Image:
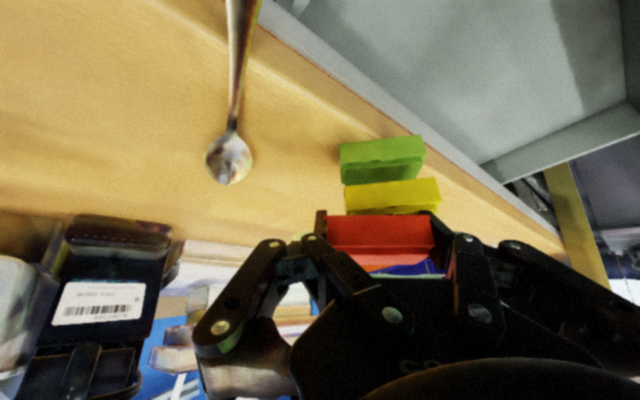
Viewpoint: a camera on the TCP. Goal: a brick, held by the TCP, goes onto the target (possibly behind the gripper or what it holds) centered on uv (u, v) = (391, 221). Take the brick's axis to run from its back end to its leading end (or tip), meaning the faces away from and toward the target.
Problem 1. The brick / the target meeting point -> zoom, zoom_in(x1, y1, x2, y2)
zoom_in(230, 80, 510, 360)
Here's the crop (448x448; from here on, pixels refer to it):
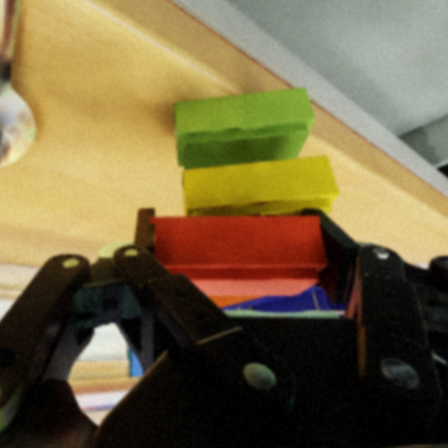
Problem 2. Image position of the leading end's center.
(226, 230)
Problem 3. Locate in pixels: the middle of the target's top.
(258, 225)
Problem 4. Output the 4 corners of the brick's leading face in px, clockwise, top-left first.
(150, 216), (319, 215), (291, 243), (149, 243)
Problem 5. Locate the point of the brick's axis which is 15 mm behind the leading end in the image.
(230, 266)
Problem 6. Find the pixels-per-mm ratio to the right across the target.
2.3
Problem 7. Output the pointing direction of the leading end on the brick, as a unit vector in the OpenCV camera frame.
[0.00, -0.89, 0.45]
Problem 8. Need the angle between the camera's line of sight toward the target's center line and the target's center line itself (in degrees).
71°
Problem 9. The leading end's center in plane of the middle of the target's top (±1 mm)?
No
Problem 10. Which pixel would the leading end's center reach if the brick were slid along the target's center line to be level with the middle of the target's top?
(224, 217)
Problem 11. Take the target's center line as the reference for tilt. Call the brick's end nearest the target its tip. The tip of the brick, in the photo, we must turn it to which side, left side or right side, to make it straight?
left
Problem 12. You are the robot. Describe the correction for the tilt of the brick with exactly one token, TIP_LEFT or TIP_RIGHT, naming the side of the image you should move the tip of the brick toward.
TIP_LEFT
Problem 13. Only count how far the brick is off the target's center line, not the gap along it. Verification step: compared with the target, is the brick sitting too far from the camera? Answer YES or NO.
NO
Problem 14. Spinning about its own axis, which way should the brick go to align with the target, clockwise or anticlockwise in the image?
It should go anticlockwise.
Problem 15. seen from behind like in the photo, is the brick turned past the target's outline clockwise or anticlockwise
clockwise
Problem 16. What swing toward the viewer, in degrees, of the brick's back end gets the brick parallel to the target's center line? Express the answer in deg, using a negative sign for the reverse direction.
-1
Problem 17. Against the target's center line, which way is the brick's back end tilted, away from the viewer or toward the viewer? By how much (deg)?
Toward, 1°
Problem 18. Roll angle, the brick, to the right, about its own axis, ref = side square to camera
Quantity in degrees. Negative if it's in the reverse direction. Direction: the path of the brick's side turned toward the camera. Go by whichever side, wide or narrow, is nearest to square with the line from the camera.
12
